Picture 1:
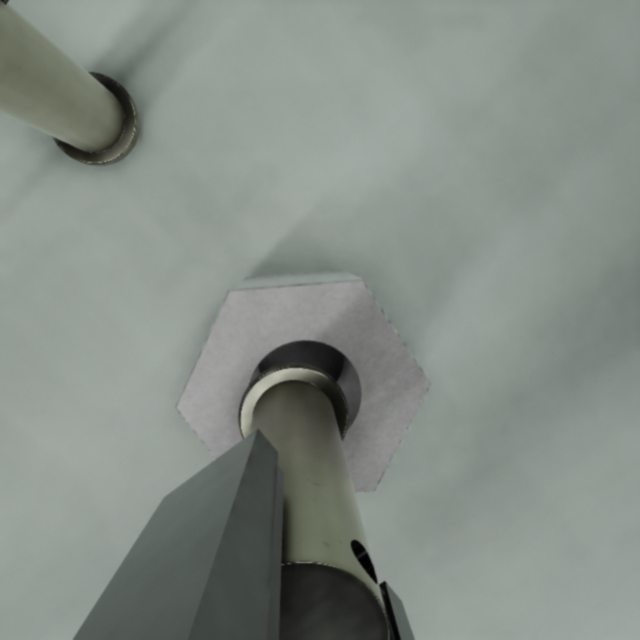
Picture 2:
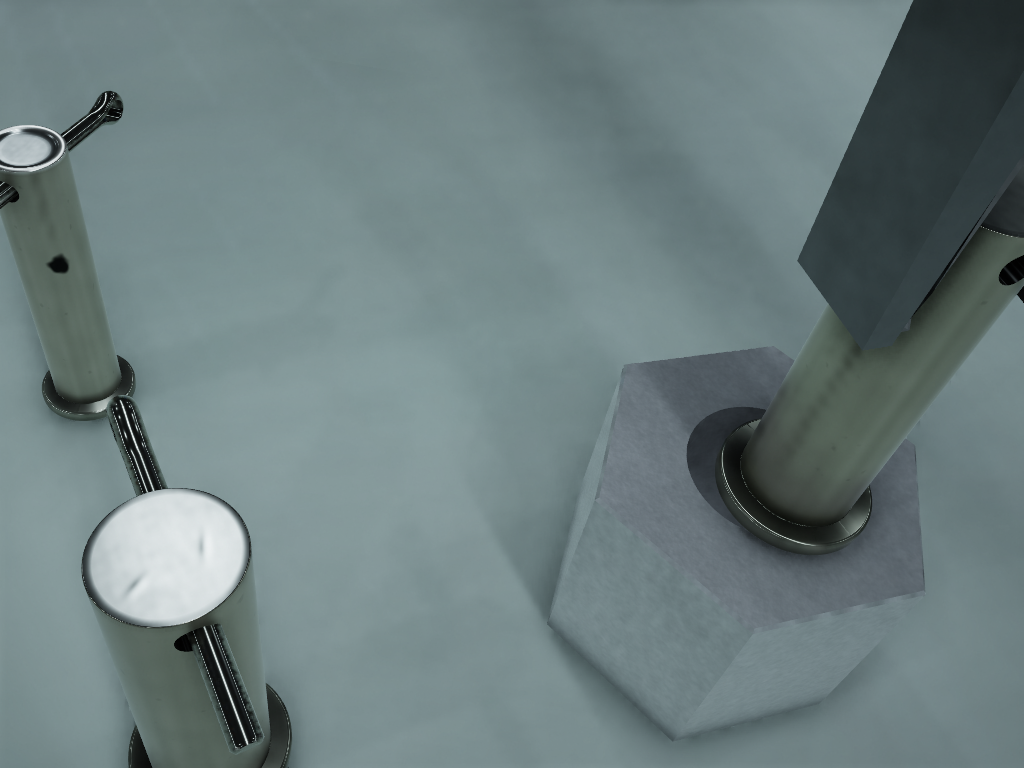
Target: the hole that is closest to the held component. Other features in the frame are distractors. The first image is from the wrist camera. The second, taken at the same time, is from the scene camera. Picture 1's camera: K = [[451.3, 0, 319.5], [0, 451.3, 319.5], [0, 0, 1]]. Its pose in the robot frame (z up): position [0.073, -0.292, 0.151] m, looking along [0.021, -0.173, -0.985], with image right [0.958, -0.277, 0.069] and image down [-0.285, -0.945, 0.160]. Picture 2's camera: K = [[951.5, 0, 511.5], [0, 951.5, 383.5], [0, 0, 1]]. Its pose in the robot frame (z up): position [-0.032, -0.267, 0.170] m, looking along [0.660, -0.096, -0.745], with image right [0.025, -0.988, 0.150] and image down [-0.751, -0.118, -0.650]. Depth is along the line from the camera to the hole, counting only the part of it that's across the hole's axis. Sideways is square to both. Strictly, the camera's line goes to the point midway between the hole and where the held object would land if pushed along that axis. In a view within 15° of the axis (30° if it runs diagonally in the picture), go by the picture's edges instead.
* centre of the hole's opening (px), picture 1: (305, 396)
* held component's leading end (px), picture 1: (293, 414)
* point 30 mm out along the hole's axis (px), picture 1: (311, 450)
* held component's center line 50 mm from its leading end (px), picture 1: (296, 550)
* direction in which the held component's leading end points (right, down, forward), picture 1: [-0.06, -0.17, 0.98]
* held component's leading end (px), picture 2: (789, 488)
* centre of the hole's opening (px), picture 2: (765, 469)
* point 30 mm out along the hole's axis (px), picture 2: (835, 352)
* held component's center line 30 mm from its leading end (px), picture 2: (866, 373)
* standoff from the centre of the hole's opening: 0.5 mm
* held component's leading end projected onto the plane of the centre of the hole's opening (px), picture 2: (788, 490)
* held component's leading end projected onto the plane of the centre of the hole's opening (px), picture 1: (293, 413)
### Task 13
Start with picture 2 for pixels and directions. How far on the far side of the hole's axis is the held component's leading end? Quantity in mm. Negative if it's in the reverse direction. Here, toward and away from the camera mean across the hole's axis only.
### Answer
-1.4
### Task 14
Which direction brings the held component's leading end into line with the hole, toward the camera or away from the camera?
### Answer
away
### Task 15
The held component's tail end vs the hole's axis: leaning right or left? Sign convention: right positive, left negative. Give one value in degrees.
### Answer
1
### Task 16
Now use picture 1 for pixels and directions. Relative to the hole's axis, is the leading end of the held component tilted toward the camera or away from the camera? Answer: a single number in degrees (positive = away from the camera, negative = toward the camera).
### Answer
-1
